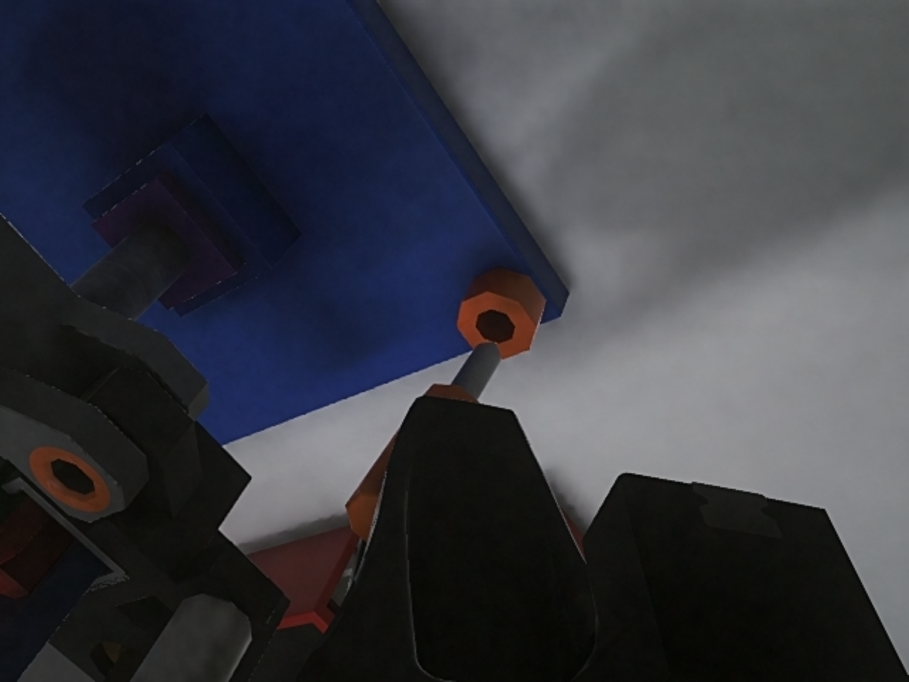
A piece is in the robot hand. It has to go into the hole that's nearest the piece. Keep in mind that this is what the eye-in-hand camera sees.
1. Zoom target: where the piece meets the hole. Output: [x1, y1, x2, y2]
[400, 290, 580, 470]
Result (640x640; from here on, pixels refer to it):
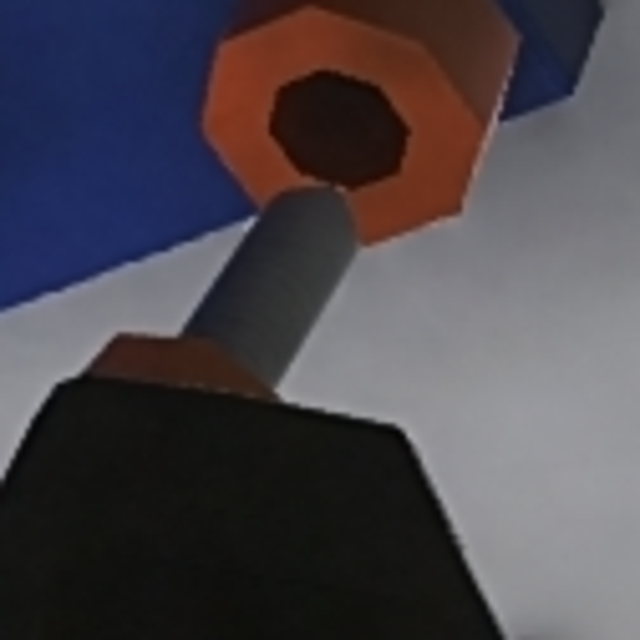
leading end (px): [327, 204]
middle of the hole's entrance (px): [338, 130]
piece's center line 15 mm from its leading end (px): [255, 318]
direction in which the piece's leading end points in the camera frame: [0.34, -0.48, 0.81]
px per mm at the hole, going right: 14.0
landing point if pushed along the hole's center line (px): [377, 96]
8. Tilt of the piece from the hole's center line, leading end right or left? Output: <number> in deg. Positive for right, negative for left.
5
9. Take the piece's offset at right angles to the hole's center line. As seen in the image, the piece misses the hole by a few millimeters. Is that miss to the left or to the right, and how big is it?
To the right, 1 mm
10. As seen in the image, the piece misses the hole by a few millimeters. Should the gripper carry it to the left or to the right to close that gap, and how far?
To the left, 1 mm
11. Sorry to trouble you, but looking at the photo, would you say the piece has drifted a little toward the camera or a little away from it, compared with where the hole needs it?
toward
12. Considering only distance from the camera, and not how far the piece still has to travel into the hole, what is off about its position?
It is too close to the camera
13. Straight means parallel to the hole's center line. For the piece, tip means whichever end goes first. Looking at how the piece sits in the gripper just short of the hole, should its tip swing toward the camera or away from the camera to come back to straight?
Its tip should swing 6° toward the camera.
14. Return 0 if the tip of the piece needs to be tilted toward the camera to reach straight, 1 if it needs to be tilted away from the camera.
0
